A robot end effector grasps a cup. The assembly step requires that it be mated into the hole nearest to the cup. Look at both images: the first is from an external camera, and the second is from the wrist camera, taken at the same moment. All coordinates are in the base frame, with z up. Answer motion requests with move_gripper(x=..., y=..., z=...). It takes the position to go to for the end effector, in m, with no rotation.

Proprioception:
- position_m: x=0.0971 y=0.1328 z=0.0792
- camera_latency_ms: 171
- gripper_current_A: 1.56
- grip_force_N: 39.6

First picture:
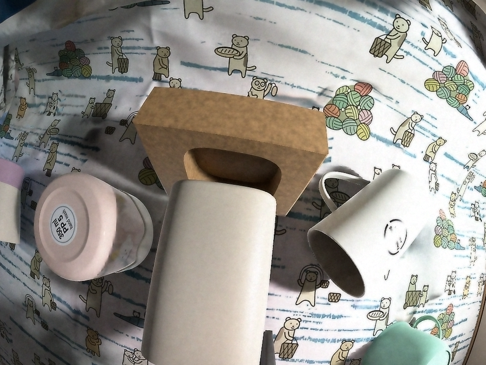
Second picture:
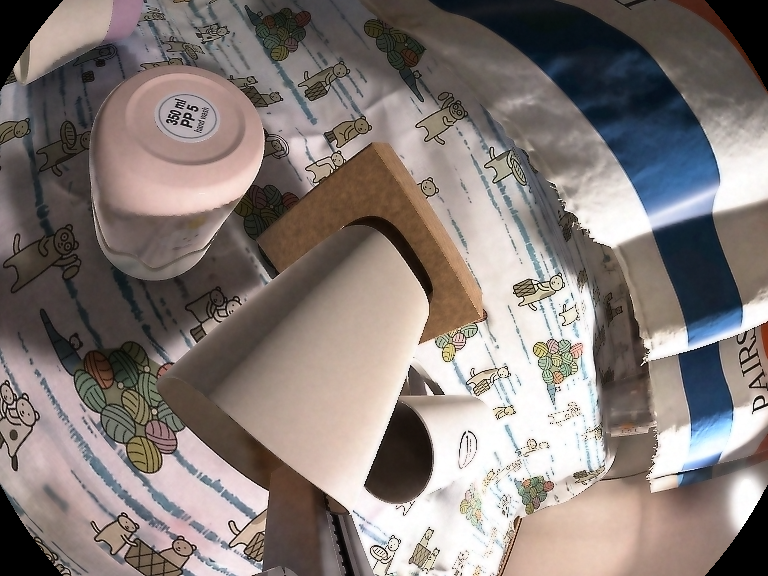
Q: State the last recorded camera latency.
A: 171 ms
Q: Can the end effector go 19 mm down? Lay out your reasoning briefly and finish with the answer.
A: Now at x=0.0971 y=0.1328 z=0.0792
Move by x=0.0000 y=0.0000 z=-0.0190
x: 0.0971 + 0.0000 = 0.0971
y: 0.1328 + 0.0000 = 0.1328
z: 0.0792 - 0.0190 = 0.0602
So: move_gripper(x=0.0971, y=0.1328, z=0.0602)
